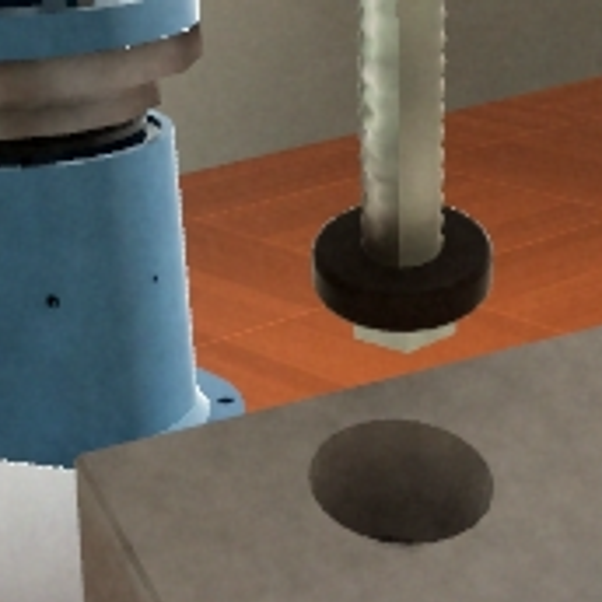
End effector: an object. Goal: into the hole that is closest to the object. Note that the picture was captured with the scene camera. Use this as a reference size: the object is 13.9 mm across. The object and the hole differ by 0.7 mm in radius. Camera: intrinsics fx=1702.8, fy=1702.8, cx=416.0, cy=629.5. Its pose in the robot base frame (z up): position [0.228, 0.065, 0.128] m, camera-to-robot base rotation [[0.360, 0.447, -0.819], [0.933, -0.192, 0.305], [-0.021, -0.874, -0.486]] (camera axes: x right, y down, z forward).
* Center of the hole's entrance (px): [401, 479]
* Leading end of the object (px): [402, 320]
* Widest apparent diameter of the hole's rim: 187 px
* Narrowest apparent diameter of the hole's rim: 124 px
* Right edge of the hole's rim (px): [494, 490]
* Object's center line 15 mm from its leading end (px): [401, 150]
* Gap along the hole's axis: 11.5 mm
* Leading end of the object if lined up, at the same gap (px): [415, 369]
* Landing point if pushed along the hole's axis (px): [390, 430]
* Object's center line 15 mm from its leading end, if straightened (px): [421, 153]
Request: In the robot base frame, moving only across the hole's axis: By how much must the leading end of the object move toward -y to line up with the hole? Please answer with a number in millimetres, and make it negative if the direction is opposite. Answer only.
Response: 1.2
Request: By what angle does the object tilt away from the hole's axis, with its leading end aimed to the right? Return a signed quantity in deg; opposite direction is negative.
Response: 5.7
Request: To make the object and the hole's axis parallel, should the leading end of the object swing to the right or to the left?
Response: Left
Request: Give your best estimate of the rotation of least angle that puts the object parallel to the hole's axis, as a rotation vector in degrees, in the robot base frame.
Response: [-5, 3, 2]
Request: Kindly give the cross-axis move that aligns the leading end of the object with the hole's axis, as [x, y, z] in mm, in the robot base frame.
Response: [5.7, -1.2, -2.0]
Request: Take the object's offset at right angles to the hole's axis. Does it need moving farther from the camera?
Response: No.
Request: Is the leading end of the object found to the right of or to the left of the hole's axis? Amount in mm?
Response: 1.4 mm left
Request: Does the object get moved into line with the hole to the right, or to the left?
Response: right
